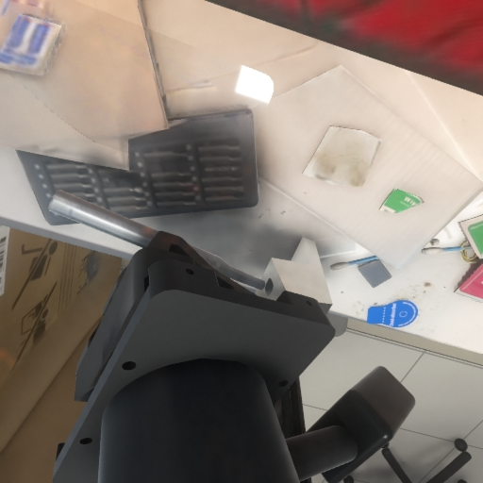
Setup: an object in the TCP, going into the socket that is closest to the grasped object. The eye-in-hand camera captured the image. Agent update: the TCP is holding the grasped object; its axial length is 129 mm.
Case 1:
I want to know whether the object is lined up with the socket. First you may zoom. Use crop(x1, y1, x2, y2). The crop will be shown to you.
crop(200, 240, 300, 340)
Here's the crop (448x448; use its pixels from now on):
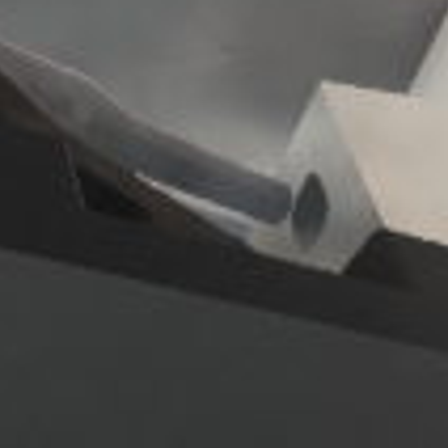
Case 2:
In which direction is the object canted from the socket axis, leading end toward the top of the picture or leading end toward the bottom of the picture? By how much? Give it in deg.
down, 13°
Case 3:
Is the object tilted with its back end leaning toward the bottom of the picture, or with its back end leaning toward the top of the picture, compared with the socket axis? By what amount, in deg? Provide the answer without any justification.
up, 13°
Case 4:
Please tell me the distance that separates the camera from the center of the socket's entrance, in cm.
22.8 cm
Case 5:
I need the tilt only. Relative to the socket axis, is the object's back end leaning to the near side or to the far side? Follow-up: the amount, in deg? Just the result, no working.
far side, 1°
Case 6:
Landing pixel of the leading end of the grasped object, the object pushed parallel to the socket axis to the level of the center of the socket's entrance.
x=314, y=211
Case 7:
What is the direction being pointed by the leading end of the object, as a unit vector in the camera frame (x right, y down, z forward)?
[0.87, 0.39, 0.31]
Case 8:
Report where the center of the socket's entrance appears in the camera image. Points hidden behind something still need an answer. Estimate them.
x=309, y=212
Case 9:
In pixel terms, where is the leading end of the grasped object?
x=286, y=207
